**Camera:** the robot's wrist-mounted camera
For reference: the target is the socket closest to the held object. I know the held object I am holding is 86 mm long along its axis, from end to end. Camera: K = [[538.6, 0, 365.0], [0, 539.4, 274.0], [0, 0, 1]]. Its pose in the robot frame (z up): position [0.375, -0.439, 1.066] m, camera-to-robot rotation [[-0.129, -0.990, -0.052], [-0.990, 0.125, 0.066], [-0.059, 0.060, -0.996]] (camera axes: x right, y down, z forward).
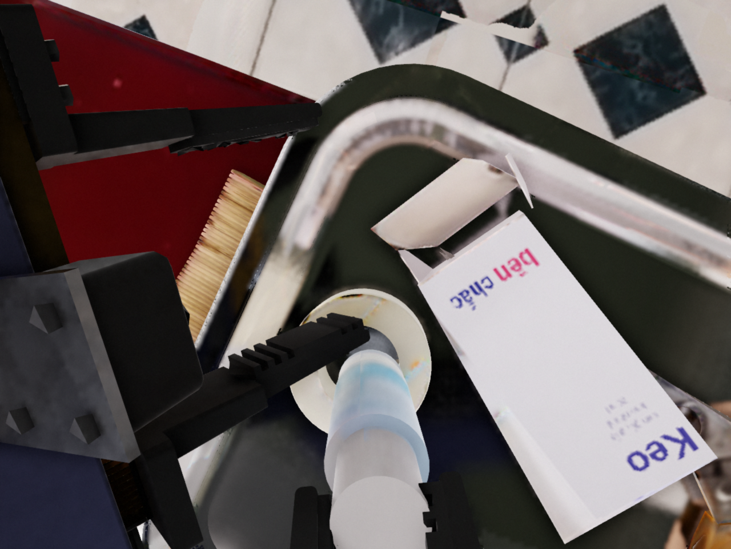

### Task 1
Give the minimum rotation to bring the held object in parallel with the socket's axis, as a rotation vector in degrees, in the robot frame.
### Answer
[-4, 1, 0]
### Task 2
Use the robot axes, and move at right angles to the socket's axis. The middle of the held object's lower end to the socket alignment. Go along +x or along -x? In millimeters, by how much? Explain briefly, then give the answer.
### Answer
Move right ≈ -4.3 mm, along [-0.13, -0.99, 0.00]
Move toward the bottom of the picture ≈ -4.0 mm, along [-0.99, 0.13, 0.00]
x: -4.3 × -0.13 + -4.0 × -0.99 = 4.5 mm
Answer: +x, 4.5 mm
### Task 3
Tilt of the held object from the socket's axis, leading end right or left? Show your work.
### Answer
Leading end at [371, 382]
50 mm back along its center line: [374, 441]
If it were straight, that would be at [360, 438]
The difference has a component of 14.3 px right
At about 4.38 px/mm, that's 14.3 / 4.38 = 3.3 mm
Its tail end leans asin(3.3 / 50) = 4° that way, so its leading end points left
Answer: Left
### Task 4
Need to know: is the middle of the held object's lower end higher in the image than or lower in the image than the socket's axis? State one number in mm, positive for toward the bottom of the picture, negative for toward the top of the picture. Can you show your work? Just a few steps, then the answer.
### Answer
Leading end at [371, 382], socket at [358, 367]
Gap along the axis ≈ 2.7 mm
Pushed straight in, it lands at [371, 379]
Its miss has a component of 12.1 px toward the bottom of the picture
Scale that way ≈ 3.04 px/mm
Offset = 12.1 / 3.04 = 4.0 mm
Answer: 4.0
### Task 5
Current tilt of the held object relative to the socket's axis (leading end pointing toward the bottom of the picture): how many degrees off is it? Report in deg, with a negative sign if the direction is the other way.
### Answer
-1
